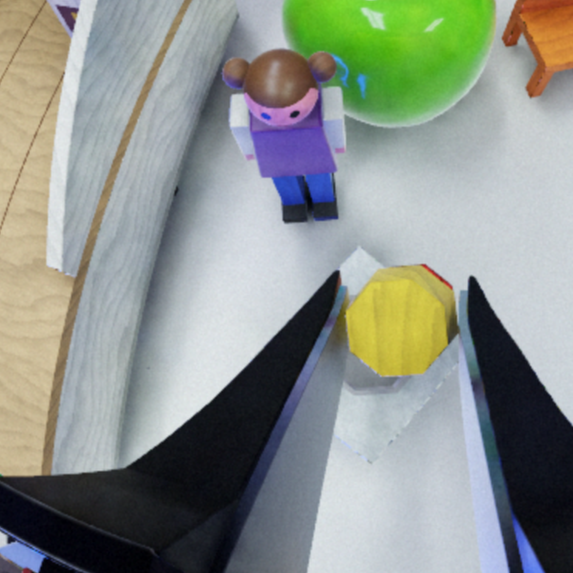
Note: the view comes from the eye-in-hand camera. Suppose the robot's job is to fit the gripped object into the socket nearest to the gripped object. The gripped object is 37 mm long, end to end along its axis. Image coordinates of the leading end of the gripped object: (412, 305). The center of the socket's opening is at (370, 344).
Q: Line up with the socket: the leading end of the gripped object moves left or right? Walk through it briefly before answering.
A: Leading end at (412, 305), socket at (370, 344)
Gap along the axis ≈ 20.6 mm
Pushed straight in, it lands at (406, 314)
Its miss has a component of 35.0 px right
Scale that way ≈ 3.48 px/mm
Offset = 35.0 / 3.48 = 10.1 mm
Answer: Left
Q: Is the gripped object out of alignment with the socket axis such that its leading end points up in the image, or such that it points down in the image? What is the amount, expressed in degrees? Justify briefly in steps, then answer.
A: Leading end at (412, 305)
30 mm back along its center line: (400, 323)
If it were straight, that would be at (425, 287)
The difference has a component of 36.1 px down in the image
At about 4.92 px/mm, that's 36.1 / 4.92 = 7.3 mm
Its rear end leans asin(7.3 / 30) = 14° that way, so its leading end points up in the image
Answer: Up, 14°
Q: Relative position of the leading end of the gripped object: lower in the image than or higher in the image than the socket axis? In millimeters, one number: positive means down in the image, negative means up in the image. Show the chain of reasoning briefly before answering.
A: Leading end at (412, 305), socket at (370, 344)
Gap along the axis ≈ 20.6 mm
Pushed straight in, it lands at (406, 314)
Its miss has a component of 32.2 px up in the image
Scale that way ≈ 3.33 px/mm
Offset = 32.2 / 3.33 = 9.7 mm
Answer: -9.7
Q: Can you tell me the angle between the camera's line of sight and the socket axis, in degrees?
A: 2°
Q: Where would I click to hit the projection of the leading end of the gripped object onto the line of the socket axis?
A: (370, 340)
